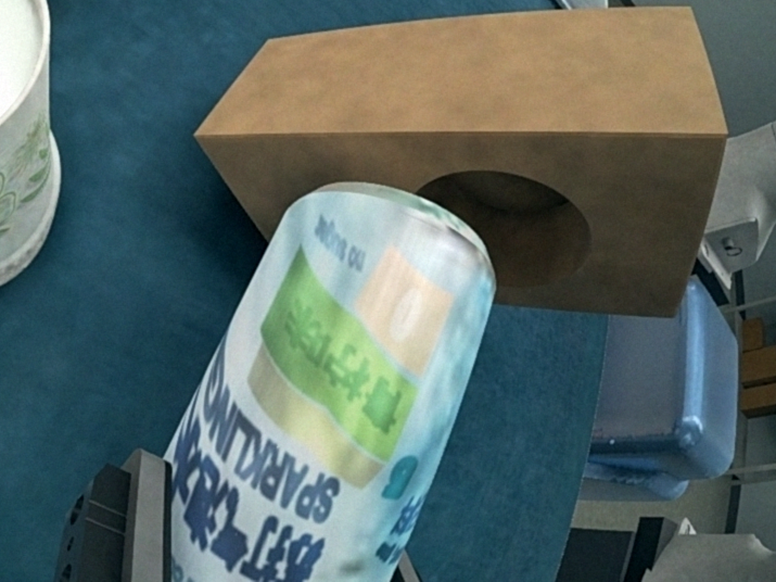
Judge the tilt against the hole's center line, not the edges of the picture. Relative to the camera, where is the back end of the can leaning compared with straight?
Away from the camera

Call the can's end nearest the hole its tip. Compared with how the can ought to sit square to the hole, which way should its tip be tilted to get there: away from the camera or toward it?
Away from the camera

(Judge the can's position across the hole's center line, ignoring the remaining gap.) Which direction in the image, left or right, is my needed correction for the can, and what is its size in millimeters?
Right, 26.2 mm

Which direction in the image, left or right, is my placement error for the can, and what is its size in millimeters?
Left, 26.2 mm

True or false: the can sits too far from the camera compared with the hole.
False
